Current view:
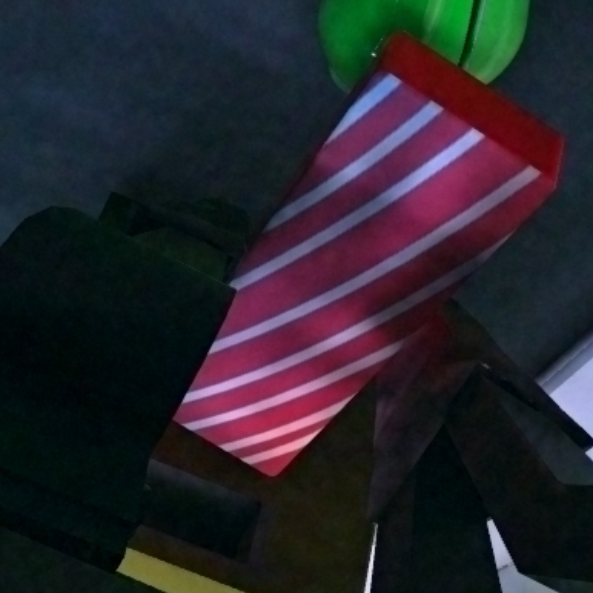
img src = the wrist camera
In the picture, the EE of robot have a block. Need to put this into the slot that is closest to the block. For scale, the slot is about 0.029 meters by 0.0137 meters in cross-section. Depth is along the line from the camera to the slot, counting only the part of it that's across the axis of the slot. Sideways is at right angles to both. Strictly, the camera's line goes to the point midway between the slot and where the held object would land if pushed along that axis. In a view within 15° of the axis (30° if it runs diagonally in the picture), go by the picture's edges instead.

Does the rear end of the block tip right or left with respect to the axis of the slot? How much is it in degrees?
8 deg right
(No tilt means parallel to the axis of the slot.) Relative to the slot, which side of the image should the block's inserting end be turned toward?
Right
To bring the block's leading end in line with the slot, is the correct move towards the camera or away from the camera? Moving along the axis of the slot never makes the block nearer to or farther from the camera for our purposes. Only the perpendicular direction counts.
Towards
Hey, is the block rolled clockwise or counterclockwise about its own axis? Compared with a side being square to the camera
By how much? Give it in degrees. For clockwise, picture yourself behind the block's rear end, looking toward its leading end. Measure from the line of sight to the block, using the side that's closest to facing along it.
12 deg counterclockwise
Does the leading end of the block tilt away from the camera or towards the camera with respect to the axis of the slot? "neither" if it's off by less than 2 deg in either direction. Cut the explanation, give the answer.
neither
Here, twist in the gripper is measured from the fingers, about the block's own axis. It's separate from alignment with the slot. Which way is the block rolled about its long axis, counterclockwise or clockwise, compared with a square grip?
Clockwise
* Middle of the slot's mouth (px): [177, 503]
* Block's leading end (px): [217, 418]
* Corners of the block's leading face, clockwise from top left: [162, 358], [290, 434], [273, 480], [139, 402]
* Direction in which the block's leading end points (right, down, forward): [-0.44, 0.54, 0.72]
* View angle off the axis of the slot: 36 deg
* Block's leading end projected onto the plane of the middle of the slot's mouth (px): [195, 461]
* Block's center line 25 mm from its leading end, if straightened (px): [266, 325]
